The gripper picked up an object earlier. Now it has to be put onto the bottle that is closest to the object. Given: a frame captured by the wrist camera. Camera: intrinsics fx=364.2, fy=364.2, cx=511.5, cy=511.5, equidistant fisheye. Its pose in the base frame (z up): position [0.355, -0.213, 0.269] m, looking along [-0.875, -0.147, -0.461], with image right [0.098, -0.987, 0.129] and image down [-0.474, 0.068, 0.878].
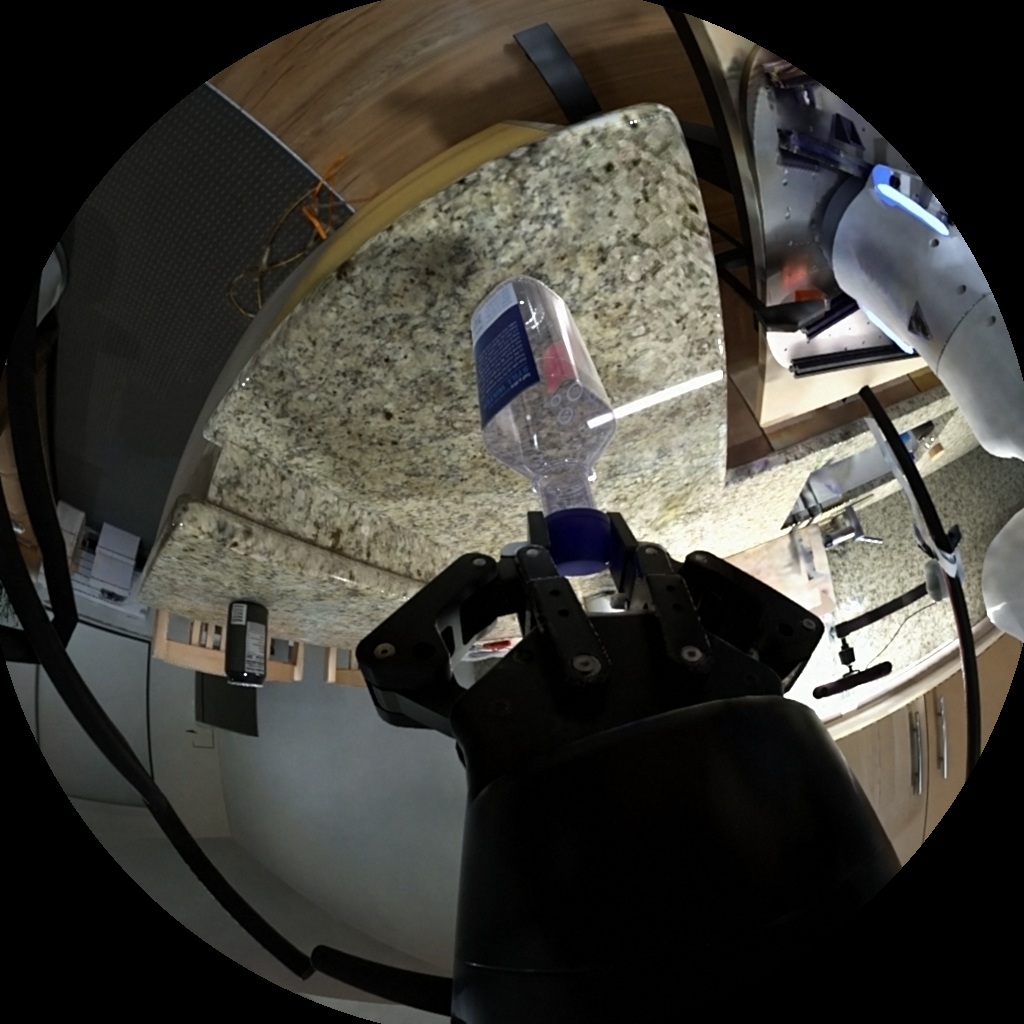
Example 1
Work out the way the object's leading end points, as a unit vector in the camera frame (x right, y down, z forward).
[0.00, -0.91, 0.42]
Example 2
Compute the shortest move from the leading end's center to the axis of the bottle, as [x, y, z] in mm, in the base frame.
[-2.7, 0.0, 0.0]
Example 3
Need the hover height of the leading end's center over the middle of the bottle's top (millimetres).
2.8 mm
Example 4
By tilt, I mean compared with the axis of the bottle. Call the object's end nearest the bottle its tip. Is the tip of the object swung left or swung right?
It's swung right.
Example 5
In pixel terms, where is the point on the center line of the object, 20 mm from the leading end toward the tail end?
(578,564)
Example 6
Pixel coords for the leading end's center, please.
(575,522)
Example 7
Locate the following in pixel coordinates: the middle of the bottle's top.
(572,519)
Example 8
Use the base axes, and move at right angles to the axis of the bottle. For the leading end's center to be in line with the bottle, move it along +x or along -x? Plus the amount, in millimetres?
-x, 2.7 mm
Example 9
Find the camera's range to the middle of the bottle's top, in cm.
16.9 cm
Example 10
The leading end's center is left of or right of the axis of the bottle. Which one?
right
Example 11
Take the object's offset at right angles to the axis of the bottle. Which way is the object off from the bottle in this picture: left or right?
right
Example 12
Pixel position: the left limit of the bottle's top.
(545,525)
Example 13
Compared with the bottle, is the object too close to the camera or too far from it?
Too close
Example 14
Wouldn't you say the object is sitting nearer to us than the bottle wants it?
Yes
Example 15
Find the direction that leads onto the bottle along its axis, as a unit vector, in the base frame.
[0.00, 0.00, -1.00]
